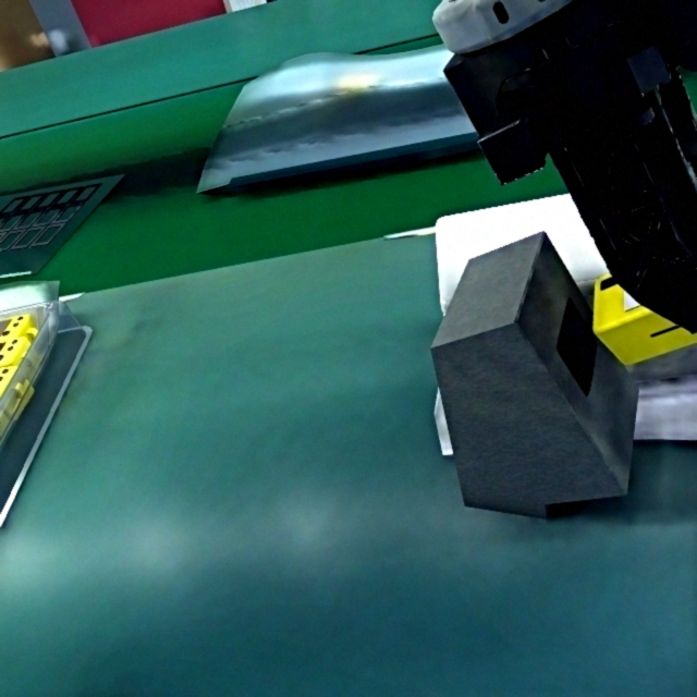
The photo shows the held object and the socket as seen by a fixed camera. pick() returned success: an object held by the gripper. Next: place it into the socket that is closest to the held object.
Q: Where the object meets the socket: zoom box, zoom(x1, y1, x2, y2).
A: zoom(467, 230, 697, 460)
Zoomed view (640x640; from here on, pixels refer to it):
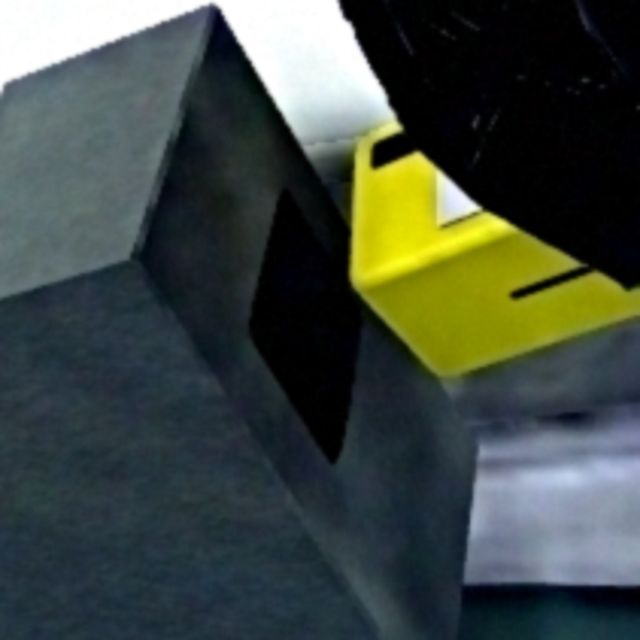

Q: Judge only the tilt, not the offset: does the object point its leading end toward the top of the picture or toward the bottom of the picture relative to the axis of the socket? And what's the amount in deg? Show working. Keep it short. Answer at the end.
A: Leading end at (393, 260)
10 mm back along its center line: (470, 230)
If it were straight, that would be at (475, 237)
The difference has a component of 8.3 px toward the top of the picture
At about 8.5 px/mm, that's 8.3 / 8.5 = 1.0 mm
Its back end leans asin(1.0 / 10) = 6° that way, so its leading end points toward the bottom of the picture
Final answer: 6 degrees down

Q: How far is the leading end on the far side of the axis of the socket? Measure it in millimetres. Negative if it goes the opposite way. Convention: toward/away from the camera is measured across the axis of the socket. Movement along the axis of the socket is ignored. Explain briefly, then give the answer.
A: Leading end at (393, 260), socket at (309, 324)
Gap along the axis ≈ 8.4 mm
Pushed straight in, it lands at (327, 278)
Its miss has a component of 30.6 px to the far side
Scale that way ≈ 3.11 px/mm
Offset = 30.6 / 3.11 = 9.8 mm
Final answer: 9.8

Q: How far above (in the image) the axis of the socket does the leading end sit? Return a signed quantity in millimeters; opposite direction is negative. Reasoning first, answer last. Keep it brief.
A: Leading end at (393, 260), socket at (309, 324)
Gap along the axis ≈ 8.4 mm
Pushed straight in, it lands at (327, 278)
Its miss has a component of 40.1 px toward the top of the picture
Scale that way ≈ 8.22 px/mm
Offset = 40.1 / 8.22 = 4.9 mm
Final answer: 4.9

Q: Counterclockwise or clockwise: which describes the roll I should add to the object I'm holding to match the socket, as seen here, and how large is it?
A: Clockwise, 9°.

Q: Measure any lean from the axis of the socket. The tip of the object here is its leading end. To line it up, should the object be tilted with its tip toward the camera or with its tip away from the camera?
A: Tilt it 4° with its tip toward the camera.
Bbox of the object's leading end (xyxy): [343, 137, 437, 386]
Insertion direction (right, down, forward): [-0.74, 0.25, 0.63]
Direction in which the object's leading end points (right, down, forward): [-0.67, 0.33, 0.67]
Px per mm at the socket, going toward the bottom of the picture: 8.4
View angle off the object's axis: 68 degrees
